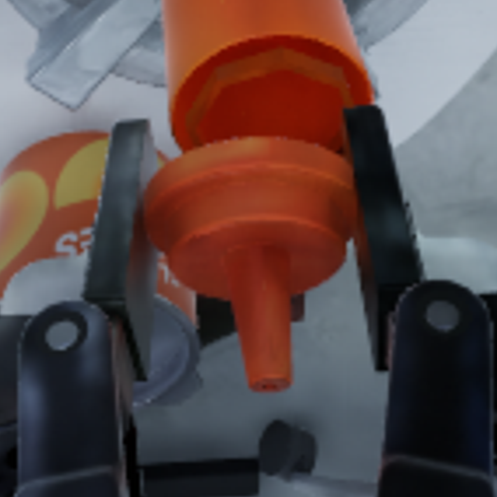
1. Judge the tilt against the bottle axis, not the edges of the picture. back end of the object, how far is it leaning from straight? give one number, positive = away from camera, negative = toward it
+13°

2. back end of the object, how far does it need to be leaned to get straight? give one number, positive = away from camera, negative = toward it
-13°

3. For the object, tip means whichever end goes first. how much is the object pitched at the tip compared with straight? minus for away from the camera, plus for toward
+13°

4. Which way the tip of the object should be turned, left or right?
It should be turned to the left.

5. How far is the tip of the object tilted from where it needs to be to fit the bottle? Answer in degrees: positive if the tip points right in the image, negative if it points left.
+4°

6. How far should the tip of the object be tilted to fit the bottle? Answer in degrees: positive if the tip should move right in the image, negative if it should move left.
-4°

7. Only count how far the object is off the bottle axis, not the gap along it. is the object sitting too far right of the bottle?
no

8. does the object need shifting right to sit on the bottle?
yes

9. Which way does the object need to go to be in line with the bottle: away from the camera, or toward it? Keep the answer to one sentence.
It needs to go toward the camera.

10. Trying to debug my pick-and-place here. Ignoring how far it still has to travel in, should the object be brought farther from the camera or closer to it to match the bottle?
Closer
